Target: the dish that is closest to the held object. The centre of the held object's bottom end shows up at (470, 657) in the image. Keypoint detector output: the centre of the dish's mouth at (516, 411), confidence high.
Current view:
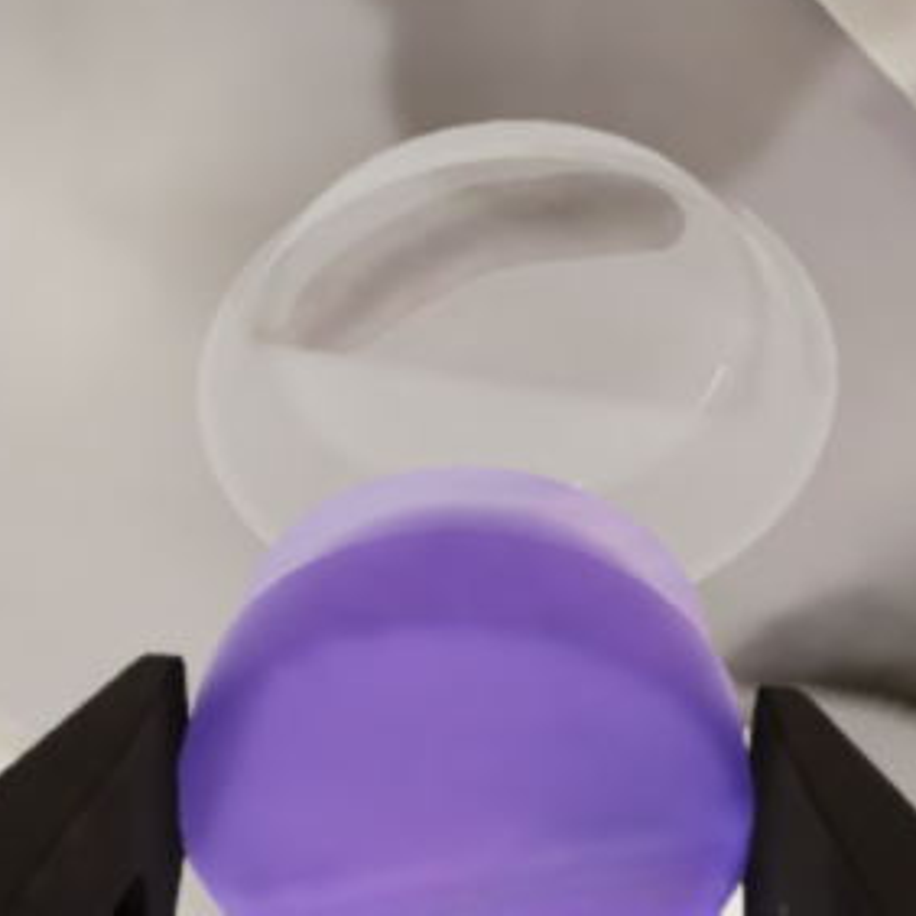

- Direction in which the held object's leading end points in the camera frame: [0.06, -0.47, 0.88]
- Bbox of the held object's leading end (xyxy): [236, 466, 707, 823]
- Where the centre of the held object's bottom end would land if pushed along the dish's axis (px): (461, 411)
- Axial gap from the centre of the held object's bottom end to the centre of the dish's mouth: 30 mm
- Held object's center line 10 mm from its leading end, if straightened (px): (474, 762)
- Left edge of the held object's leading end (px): (237, 660)
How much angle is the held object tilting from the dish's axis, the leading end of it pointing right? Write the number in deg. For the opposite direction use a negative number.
+3.4
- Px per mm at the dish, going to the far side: 8.0
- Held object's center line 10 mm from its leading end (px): (465, 749)
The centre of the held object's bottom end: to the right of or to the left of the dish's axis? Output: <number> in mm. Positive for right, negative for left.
-5
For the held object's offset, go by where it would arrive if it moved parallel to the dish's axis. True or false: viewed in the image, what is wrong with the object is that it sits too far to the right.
False
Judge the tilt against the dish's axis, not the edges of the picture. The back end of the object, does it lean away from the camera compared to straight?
No
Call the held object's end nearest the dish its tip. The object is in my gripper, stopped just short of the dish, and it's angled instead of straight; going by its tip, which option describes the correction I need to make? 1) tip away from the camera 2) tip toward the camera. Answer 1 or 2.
2
